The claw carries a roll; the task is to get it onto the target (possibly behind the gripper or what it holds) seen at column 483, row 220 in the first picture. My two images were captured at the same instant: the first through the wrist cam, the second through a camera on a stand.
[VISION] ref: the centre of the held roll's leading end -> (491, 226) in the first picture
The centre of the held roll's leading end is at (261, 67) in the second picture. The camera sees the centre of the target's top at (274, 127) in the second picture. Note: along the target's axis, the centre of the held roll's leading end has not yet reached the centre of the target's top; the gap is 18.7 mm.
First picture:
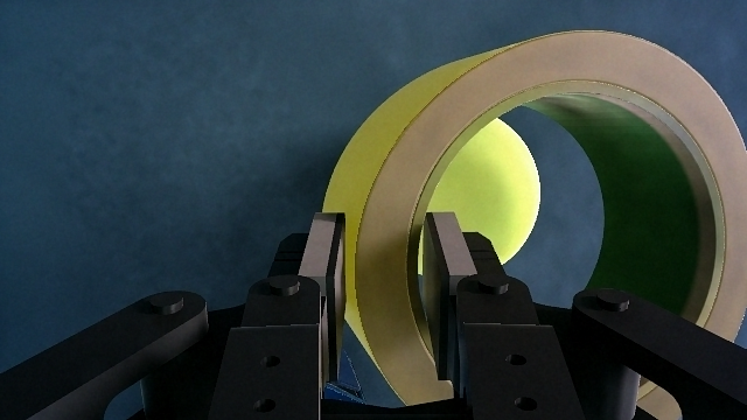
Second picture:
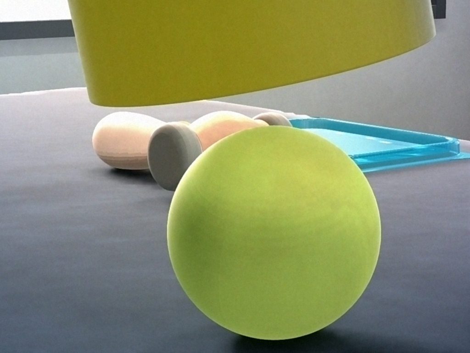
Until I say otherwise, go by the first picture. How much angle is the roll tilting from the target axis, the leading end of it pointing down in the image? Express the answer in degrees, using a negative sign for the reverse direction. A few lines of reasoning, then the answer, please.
Leading end at (491, 226)
30 mm back along its center line: (537, 242)
If it were straight, that would be at (536, 264)
The difference has a component of 20.5 px up in the image
At about 3.59 px/mm, that's 20.5 / 3.59 = 5.7 mm
Its back end leans asin(5.7 / 30) = 11° that way, so its leading end points down in the image
Final answer: 11
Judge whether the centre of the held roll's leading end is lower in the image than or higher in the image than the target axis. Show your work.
Leading end at (491, 226), target at (483, 220)
Gap along the axis ≈ 18.7 mm
Pushed straight on, it lands at (469, 208)
Its miss has a component of 13.3 px up in the image
Scale that way ≈ 2.88 px/mm
Offset = 13.3 / 2.88 = 4.6 mm
Final answer: higher
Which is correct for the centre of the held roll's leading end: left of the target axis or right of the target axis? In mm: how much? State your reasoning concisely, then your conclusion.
Leading end at (491, 226), target at (483, 220)
Gap along the axis ≈ 18.7 mm
Pushed straight on, it lands at (469, 208)
Its miss has a component of 14.8 px left
Scale that way ≈ 2.86 px/mm
Offset = 14.8 / 2.86 = 5.2 mm
Final answer: 5.2 mm left
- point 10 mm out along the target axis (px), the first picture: (495, 230)
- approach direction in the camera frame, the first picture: [-0.23, -0.30, 0.93]
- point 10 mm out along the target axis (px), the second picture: (274, 94)
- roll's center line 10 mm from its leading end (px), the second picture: (254, 33)
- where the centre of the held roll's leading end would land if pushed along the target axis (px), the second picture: (261, 130)
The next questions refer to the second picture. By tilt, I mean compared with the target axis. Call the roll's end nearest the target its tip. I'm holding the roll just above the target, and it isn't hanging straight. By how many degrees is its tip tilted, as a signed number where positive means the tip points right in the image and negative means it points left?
11°
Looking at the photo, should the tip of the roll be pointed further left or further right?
It should be pointed further left.
